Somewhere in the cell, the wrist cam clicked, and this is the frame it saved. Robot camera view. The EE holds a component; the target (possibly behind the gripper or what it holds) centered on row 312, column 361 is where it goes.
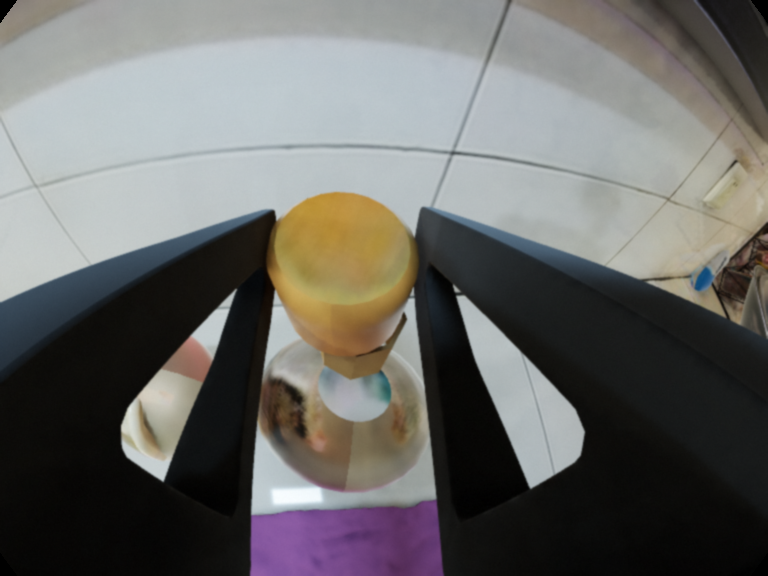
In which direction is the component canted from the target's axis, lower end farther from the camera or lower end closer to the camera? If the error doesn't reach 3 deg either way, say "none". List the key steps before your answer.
Lower end at [344, 299]
20 mm back along its center line: [347, 263]
If it were straight, that would be at [349, 257]
The difference has a component of 6.3 px closer to the camera
At about 3.46 px/mm, that's 6.3 / 3.46 = 1.8 mm
Its top leans asin(1.8 / 20) = 5° that way, so its lower end points farther from the camera
So: farther
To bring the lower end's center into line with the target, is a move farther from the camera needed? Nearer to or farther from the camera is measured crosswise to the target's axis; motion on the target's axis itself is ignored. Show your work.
Lower end at [344, 299], target at [361, 312]
Gap along the axis ≈ 7.6 mm
Pushed straight on, it lands at [342, 311]
Its miss has a component of 2.0 px closer to the camera
Scale that way ≈ 2.89 px/mm
Offset = 2.0 / 2.89 = 0.7 mm
So: yes
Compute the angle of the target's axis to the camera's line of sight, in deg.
28
